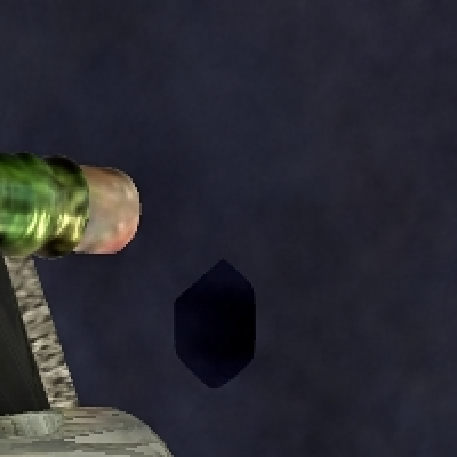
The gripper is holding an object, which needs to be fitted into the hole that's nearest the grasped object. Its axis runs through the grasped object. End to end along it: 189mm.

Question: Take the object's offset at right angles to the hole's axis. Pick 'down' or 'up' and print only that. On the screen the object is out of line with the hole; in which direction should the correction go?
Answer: down
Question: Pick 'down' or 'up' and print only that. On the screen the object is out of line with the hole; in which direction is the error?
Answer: up
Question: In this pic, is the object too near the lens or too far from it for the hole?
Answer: Too near
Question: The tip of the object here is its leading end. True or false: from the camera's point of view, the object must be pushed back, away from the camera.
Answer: True
